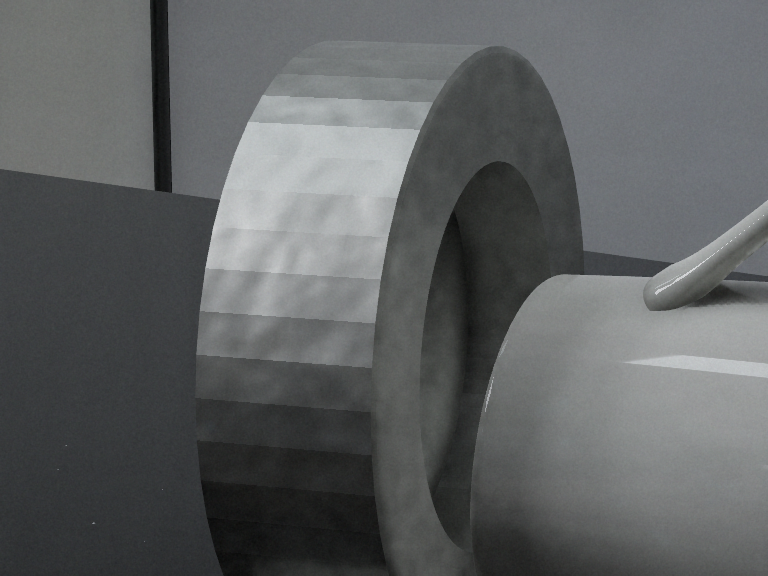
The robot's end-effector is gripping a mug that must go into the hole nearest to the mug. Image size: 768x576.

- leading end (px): (538, 451)
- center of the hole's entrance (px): (489, 356)
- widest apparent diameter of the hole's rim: 391 px
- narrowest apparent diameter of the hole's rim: 130 px
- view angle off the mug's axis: 70°
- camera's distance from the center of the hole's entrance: 61.2 cm
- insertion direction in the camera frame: [-0.93, -0.06, 0.37]
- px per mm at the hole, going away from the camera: 1.7
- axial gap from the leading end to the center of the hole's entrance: 13.4 mm
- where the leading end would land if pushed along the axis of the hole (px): (472, 445)
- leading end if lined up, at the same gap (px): (554, 361)
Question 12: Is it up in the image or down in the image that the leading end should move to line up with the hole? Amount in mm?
17.5 mm up
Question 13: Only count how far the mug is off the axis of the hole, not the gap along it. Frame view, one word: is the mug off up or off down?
down
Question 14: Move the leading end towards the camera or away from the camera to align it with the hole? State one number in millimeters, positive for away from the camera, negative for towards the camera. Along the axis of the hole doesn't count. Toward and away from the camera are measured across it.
6.1
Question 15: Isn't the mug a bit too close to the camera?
Yes
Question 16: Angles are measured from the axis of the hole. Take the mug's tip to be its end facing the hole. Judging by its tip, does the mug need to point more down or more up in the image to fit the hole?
down
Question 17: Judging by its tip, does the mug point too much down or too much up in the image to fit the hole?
up
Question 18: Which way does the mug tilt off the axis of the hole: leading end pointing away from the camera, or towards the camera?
away
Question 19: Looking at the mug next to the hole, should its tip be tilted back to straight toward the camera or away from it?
Its tip should be tilted back toward the camera.
